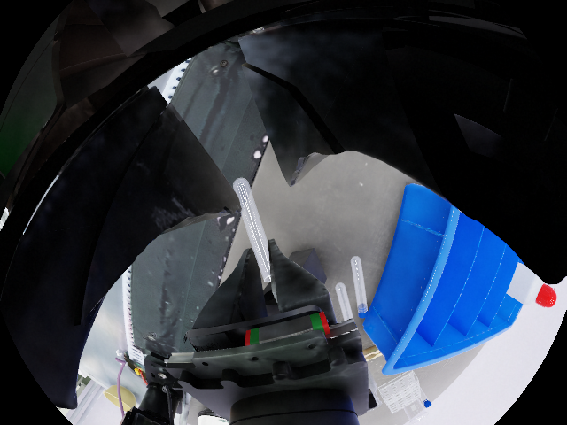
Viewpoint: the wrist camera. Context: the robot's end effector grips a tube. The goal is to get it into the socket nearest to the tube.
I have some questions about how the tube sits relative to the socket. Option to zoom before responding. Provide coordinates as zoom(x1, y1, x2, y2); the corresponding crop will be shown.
zoom(210, 220, 330, 340)
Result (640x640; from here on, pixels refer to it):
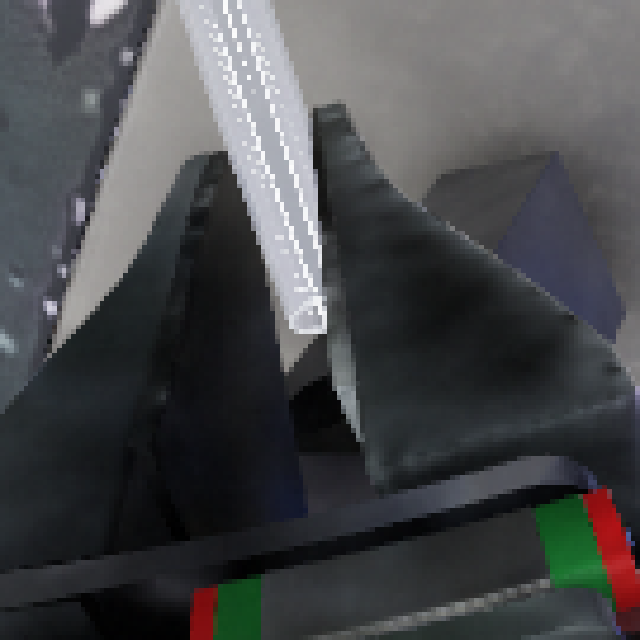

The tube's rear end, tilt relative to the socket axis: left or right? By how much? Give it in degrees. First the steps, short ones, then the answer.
Leading end at (331, 312)
30 mm back along its center line: (261, 113)
If it were straight, that would be at (233, 128)
The difference has a component of 31.9 px right
At about 7.57 px/mm, that's 31.9 / 7.57 = 4.2 mm
Its rear end leans asin(4.2 / 30) = 8° that way, so its leading end points left
Final answer: 8° right

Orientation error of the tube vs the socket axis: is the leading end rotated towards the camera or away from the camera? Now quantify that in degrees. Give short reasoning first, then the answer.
If it were straight, the tube would be seen about 65° from end-on
It's seen about 68° from end-on
Its rear end leans 68 - 65 = 3° away from the camera, so its leading end points towards the camera
Final answer: 3° towards

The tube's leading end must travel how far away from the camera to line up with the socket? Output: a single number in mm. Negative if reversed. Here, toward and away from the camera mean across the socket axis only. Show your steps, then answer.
Leading end at (331, 312), socket at (326, 400)
Gap along the axis ≈ 11.0 mm
Pushed straight in, it lands at (364, 372)
Its miss has a component of 6.7 px away from the camera
Scale that way ≈ 3.37 px/mm
Offset = 6.7 / 3.37 = 2.0 mm
Final answer: -2.0

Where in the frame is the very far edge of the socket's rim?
(315, 380)

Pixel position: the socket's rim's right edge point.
(369, 377)

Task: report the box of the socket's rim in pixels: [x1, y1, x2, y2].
[281, 369, 371, 432]

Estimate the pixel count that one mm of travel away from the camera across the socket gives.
3.4

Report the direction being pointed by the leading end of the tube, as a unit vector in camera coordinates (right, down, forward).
[0.29, 0.95, 0.09]

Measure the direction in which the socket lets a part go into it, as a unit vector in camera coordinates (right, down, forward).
[0.41, 0.90, 0.18]

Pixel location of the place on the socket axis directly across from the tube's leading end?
(291, 339)
